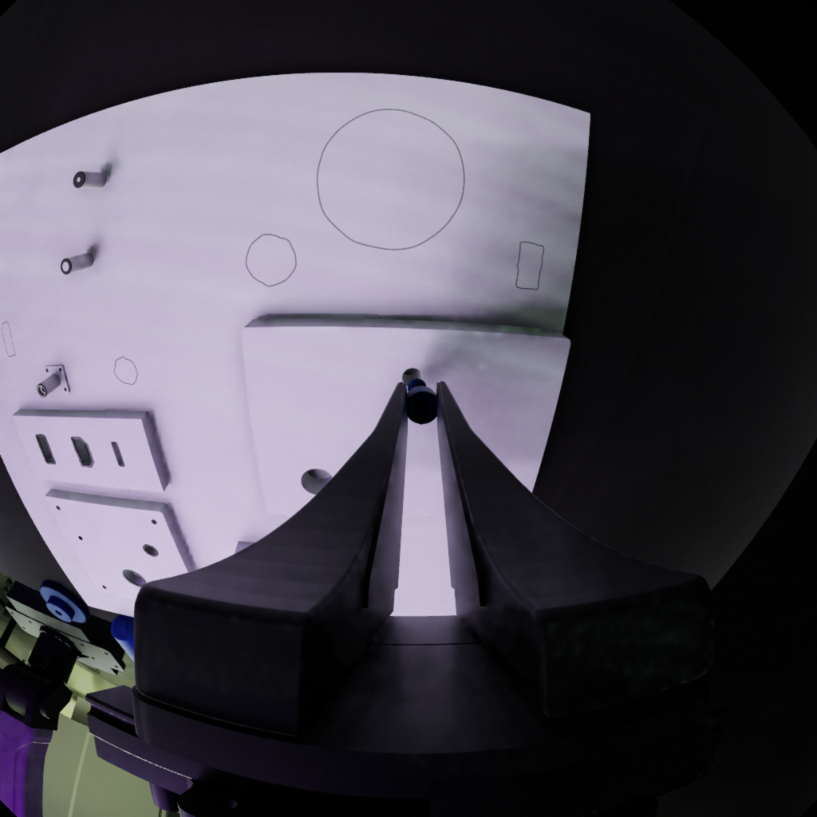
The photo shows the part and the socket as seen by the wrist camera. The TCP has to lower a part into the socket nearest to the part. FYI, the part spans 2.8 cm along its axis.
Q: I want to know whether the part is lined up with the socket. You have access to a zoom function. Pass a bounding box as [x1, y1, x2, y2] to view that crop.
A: [360, 360, 460, 460]
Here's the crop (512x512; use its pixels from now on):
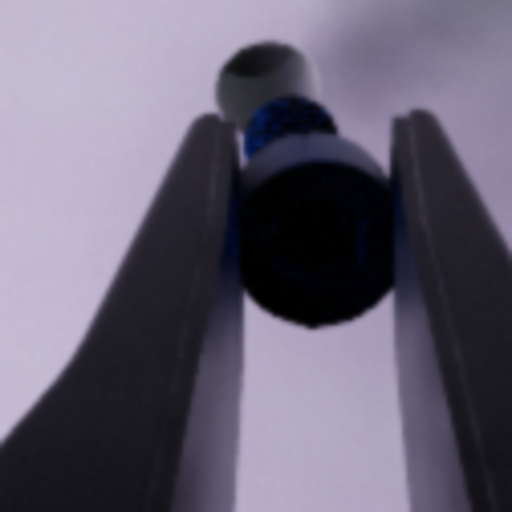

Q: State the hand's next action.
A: Swing the part's back end 10° away from the camera, pivoting on its leading end. Move the part 1 mm left. Then push it straight in.

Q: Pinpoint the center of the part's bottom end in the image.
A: x=290, y=140

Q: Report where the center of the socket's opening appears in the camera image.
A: x=268, y=90

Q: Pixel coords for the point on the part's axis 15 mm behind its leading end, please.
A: x=305, y=192

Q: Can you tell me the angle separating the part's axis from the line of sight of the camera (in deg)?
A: 16

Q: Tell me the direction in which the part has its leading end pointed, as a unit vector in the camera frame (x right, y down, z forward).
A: [-0.05, -0.31, 0.95]

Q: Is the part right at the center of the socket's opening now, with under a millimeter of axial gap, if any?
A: No

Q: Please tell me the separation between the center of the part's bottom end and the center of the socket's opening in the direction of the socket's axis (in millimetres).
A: 10

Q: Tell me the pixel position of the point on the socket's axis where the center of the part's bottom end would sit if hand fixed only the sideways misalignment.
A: x=282, y=139

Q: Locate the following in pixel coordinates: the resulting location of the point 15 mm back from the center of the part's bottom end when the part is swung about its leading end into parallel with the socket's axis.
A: x=314, y=222

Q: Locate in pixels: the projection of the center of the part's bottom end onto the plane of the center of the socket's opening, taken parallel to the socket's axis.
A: x=275, y=91

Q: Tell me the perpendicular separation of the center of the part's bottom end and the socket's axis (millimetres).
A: 1
